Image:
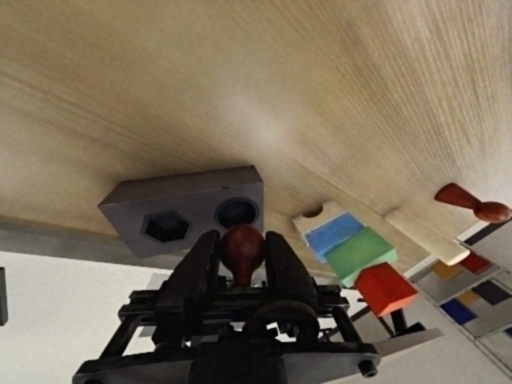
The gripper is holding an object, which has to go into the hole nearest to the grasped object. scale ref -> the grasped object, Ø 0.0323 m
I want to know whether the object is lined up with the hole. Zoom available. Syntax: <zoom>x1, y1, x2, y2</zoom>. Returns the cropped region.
<zoom>180, 180, 320, 320</zoom>
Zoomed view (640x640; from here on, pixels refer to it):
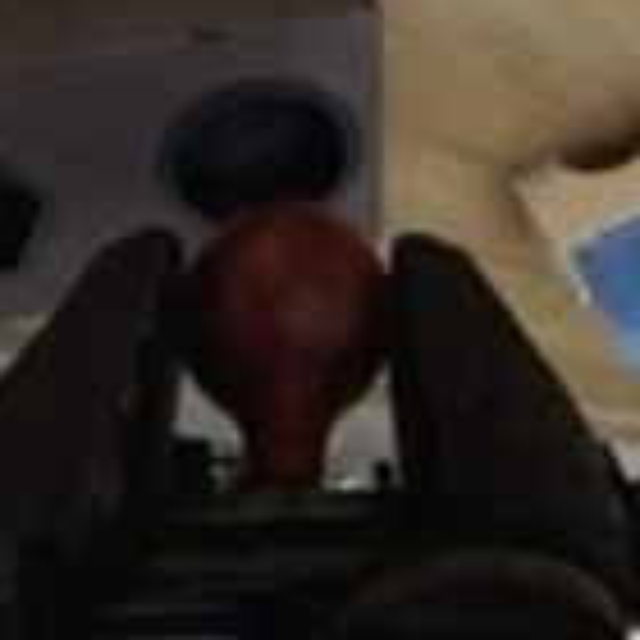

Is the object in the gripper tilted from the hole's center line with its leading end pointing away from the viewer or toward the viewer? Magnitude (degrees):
away, 11°

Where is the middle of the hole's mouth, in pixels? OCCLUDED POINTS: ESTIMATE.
[262, 164]

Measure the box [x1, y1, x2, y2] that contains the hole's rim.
[174, 94, 346, 227]

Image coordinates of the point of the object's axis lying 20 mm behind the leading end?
[286, 367]

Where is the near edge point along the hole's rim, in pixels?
[247, 96]

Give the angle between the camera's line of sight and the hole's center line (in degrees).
42°

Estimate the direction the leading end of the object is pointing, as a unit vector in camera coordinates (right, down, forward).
[-0.07, -0.38, 0.92]

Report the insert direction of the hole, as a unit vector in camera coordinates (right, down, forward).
[-0.24, -0.53, 0.81]

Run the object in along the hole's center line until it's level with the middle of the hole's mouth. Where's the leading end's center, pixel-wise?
[262, 153]

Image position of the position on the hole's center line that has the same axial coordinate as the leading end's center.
[288, 283]

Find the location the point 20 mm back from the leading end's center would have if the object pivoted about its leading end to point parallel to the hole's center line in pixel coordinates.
[312, 381]
